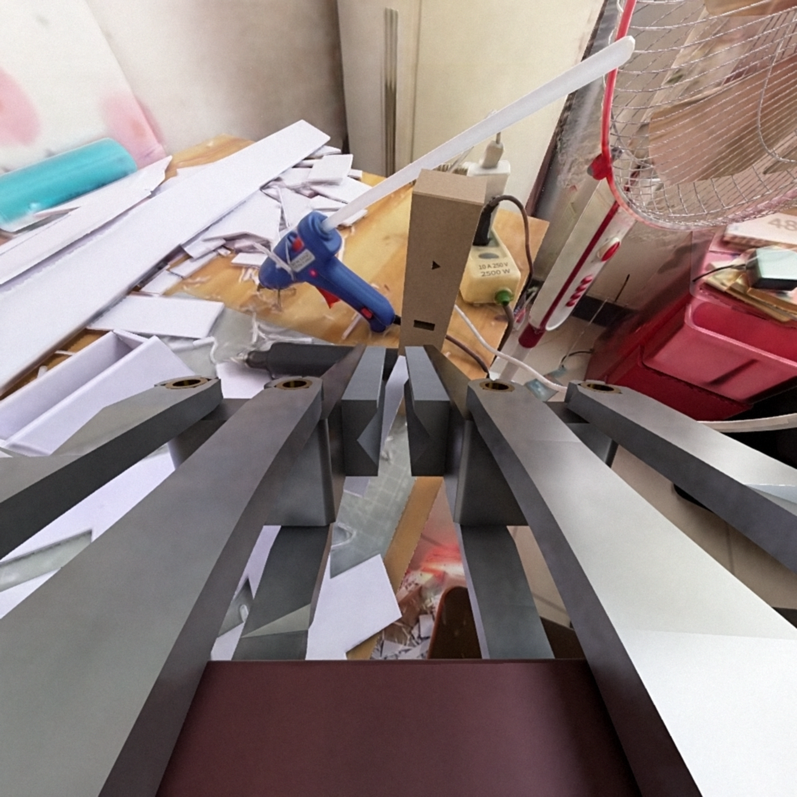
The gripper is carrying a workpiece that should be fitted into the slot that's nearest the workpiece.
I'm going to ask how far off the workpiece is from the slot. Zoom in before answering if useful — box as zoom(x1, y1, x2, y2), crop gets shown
zoom(340, 290, 490, 440)
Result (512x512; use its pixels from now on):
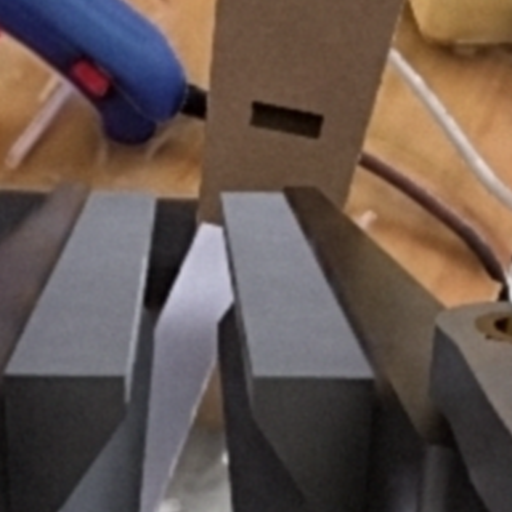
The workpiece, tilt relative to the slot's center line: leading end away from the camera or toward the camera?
Away
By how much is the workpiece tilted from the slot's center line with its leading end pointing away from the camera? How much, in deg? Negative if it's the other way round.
4
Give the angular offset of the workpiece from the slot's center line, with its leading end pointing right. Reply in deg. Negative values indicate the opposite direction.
6
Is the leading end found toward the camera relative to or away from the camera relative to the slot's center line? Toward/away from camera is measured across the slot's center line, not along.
Away
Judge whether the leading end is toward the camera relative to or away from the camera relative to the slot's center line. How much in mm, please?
3.3 mm away
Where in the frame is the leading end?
[230, 236]
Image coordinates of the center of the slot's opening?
[285, 120]
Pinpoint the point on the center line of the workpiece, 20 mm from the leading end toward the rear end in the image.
[185, 345]
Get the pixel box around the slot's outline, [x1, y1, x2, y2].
[248, 100, 324, 139]
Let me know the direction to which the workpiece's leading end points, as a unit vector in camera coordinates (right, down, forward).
[0.31, -0.77, 0.57]
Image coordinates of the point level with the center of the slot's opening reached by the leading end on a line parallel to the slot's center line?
[258, 130]
